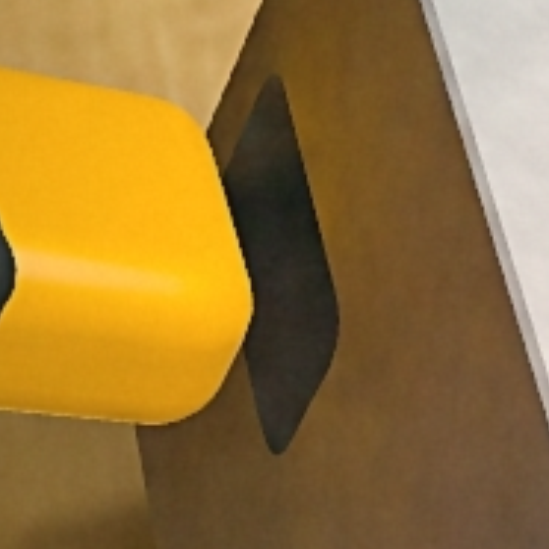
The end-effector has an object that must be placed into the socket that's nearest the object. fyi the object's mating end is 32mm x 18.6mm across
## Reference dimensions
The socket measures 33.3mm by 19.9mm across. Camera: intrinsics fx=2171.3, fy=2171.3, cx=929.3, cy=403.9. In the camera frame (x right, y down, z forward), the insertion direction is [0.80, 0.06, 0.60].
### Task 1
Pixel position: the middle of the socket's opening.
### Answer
(273, 263)
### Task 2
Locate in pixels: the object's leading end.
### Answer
(216, 266)
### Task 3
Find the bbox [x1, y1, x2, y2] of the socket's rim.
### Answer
[211, 53, 346, 478]
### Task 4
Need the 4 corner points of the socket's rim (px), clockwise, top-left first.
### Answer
(276, 53), (346, 335), (271, 478), (211, 201)
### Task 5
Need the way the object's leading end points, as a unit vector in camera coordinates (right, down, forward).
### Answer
[0.78, 0.11, 0.62]
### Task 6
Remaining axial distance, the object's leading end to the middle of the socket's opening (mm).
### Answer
5.2 mm
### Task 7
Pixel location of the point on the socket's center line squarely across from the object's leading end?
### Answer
(215, 257)
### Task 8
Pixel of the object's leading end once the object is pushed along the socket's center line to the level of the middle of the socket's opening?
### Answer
(274, 272)
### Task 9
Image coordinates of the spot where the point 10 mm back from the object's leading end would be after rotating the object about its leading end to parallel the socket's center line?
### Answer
(99, 255)
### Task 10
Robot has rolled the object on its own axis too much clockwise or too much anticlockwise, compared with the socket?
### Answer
anticlockwise
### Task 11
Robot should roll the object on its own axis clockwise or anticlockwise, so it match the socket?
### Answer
clockwise
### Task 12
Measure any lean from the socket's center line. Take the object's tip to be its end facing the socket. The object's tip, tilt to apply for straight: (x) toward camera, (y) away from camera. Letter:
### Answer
x
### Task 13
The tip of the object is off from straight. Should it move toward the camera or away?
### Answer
toward
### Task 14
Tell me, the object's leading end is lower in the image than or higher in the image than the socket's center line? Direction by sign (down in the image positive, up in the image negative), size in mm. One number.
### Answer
0.8
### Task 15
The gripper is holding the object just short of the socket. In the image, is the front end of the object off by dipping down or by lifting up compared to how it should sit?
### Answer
down
